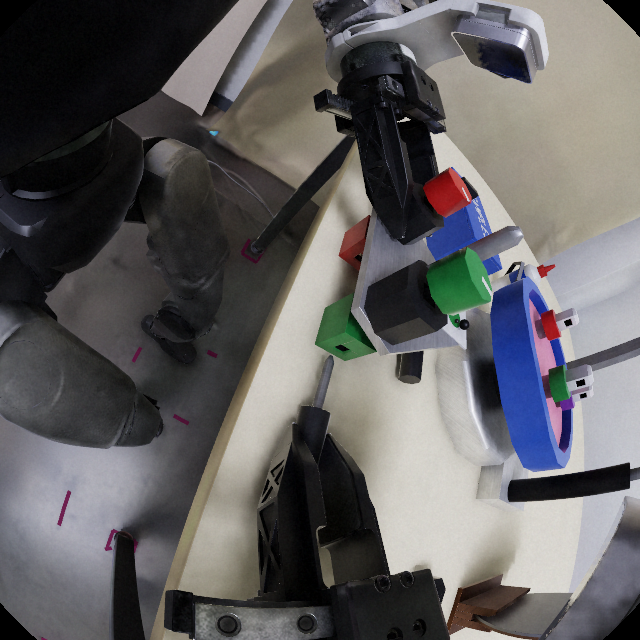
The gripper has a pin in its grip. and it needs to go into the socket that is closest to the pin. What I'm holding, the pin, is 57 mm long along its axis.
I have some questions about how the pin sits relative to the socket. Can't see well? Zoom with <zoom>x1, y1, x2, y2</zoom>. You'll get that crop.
<zoom>290, 310, 390, 410</zoom>
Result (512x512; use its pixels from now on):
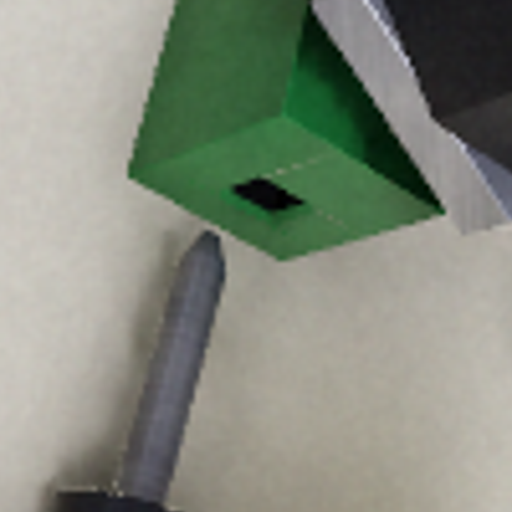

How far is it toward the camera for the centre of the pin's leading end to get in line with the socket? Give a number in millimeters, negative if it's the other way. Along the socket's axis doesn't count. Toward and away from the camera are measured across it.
-1
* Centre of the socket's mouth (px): (266, 199)
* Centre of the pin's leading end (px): (211, 233)
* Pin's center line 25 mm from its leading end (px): (146, 470)
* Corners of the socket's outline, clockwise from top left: (224, 193), (262, 178), (308, 205), (269, 219)
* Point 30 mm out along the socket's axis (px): (196, 479)
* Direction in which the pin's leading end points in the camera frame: [0.25, -0.83, 0.49]
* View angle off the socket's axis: 64°
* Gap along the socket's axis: 6 mm
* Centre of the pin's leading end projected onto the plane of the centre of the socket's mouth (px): (224, 183)
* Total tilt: 1°
